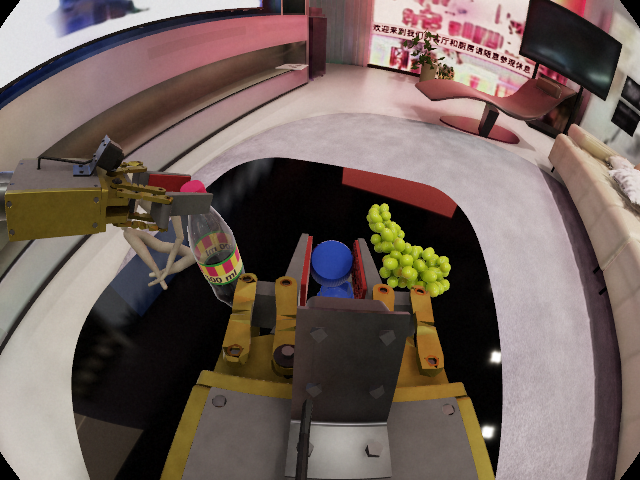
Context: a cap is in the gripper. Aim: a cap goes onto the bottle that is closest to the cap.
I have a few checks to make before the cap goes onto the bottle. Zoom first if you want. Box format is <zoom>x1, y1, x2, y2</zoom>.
<zoom>290, 230, 390, 330</zoom>
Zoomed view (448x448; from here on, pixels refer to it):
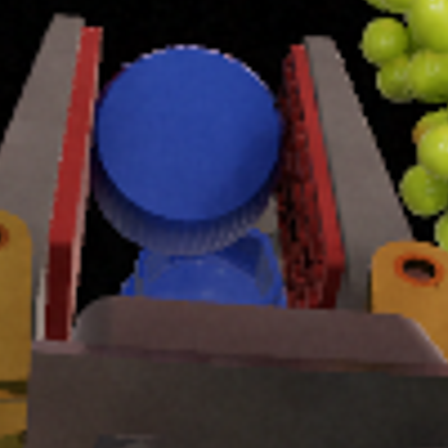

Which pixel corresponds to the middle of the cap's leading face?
[182, 165]

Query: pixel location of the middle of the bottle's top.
[209, 271]

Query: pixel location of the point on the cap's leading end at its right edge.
[276, 175]

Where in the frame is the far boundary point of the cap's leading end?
[193, 78]

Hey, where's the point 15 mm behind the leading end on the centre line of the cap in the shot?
[188, 134]

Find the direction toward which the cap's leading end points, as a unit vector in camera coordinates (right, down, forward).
[-0.02, 0.40, 0.92]

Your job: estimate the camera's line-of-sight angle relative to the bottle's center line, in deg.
32°

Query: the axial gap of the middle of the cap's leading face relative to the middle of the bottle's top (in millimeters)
17.8 mm

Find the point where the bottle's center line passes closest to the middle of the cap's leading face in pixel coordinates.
[217, 212]

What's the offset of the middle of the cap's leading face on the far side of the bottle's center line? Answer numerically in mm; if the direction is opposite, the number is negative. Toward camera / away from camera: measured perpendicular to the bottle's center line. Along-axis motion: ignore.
8.4

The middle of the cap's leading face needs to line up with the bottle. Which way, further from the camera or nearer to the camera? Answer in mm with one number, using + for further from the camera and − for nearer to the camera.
-8.4

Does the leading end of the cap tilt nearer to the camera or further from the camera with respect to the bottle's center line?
further

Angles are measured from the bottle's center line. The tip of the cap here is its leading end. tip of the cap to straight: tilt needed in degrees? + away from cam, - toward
-19°
